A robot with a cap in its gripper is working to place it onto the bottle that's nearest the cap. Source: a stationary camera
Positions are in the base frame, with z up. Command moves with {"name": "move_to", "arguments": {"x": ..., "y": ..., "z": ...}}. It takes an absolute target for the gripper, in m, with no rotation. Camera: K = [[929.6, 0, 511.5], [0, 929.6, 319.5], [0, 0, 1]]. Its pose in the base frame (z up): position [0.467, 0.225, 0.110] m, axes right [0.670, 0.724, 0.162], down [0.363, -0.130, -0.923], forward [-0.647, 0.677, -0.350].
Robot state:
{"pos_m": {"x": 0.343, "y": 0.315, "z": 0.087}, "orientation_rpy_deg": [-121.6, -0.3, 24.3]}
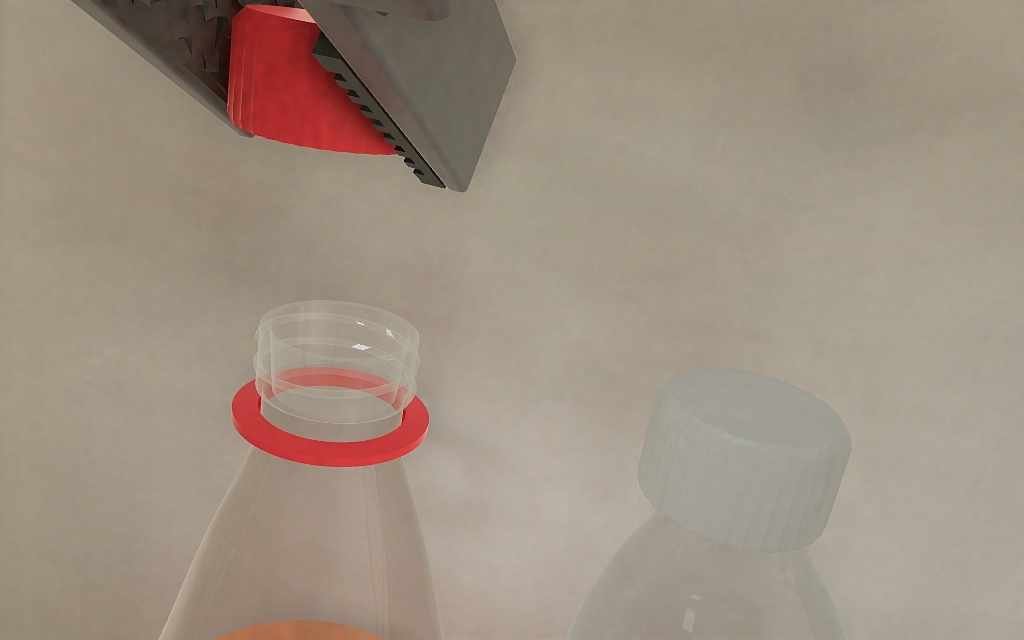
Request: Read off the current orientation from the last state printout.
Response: [-121.6, -0.3, 24.3]
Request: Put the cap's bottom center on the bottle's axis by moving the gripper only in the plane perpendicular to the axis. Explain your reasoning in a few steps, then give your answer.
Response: Now at {"x": 0.343, "y": 0.315, "z": 0.087}
Move by {"x": 0.006, "y": 0.001, "z": 0.000}
x: 0.343 + 0.006 = 0.349
y: 0.315 + 0.001 = 0.316
z: 0.087 + 0.000 = 0.087
Final answer: {"name": "move_to", "arguments": {"x": 0.349, "y": 0.316, "z": 0.087}}
